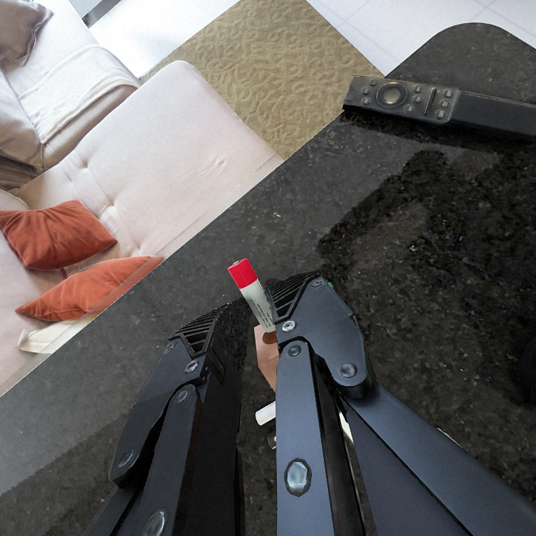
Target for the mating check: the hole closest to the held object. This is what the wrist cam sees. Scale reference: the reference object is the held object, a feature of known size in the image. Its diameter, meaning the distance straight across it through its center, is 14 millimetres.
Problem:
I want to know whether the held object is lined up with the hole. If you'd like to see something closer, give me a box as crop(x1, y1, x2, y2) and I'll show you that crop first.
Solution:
crop(220, 250, 330, 360)
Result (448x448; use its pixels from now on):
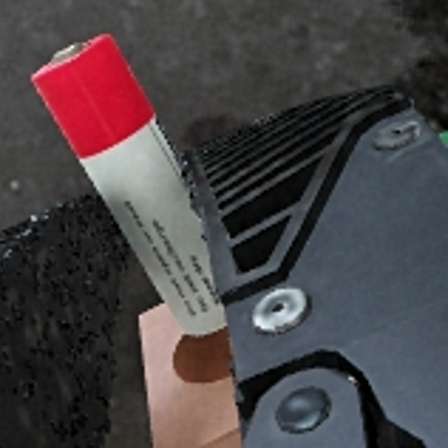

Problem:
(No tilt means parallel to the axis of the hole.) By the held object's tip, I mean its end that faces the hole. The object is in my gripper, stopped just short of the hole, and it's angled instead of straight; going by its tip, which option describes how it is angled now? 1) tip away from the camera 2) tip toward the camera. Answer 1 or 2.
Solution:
2

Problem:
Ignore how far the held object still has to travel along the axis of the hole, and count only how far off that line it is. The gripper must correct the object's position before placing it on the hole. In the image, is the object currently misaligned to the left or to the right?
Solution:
To the right

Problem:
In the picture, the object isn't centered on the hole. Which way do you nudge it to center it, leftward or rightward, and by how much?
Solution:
Leftward, 1.6 mm

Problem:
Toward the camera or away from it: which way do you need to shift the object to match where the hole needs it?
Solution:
Toward

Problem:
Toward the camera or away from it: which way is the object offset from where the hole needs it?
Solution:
Away

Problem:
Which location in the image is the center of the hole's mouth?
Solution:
(224, 338)

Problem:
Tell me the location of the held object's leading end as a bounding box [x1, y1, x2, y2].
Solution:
[181, 282, 255, 337]

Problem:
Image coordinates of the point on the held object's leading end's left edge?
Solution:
(182, 331)

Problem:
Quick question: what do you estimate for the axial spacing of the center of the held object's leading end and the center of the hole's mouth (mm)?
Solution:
4.3

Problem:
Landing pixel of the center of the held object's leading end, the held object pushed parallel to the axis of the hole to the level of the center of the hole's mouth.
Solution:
(229, 328)
